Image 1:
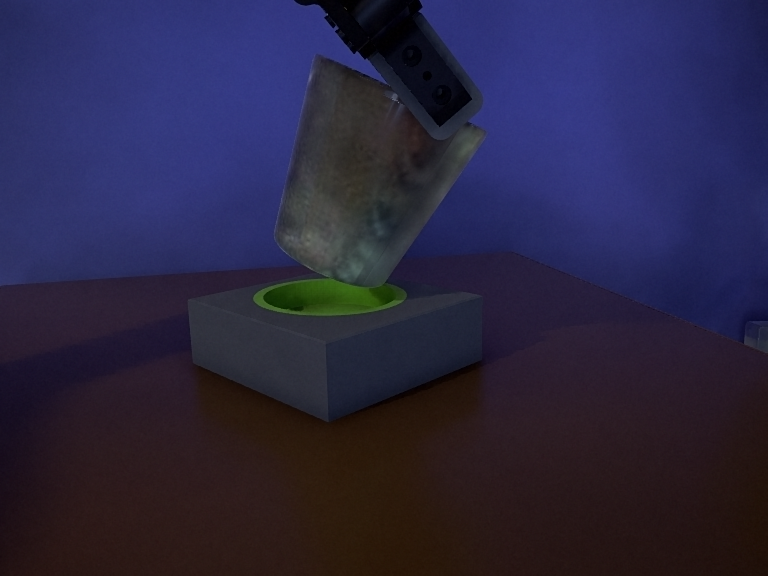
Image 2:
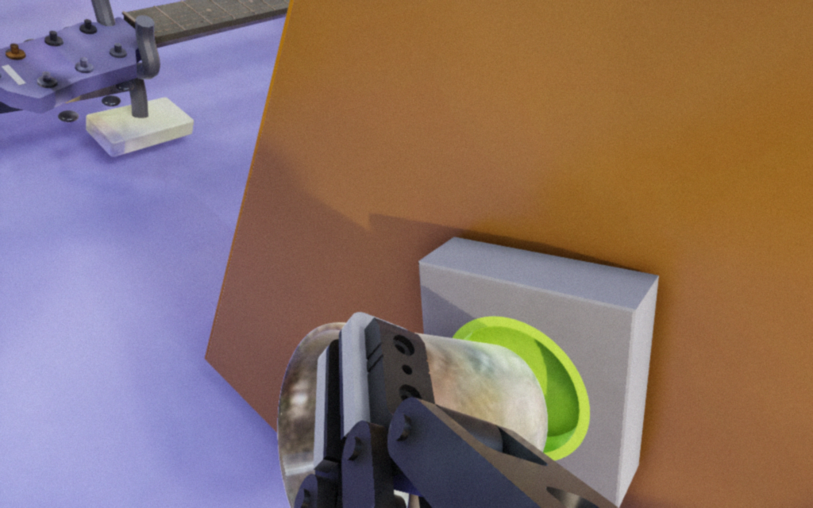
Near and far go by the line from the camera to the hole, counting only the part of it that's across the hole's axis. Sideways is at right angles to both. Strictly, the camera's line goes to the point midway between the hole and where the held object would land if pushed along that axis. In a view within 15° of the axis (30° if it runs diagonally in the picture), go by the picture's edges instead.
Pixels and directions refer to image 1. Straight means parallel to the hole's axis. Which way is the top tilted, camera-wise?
Toward the camera.
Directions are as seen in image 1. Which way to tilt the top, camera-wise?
Away from the camera.
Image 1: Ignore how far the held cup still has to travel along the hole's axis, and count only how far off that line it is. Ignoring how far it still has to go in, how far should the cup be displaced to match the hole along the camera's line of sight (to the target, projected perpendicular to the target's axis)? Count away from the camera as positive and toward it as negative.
+1.2 mm
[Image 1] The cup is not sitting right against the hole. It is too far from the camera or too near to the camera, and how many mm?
Too near to the camera, by 1.2 mm.
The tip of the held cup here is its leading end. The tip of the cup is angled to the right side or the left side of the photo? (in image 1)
It is angled to the left side.
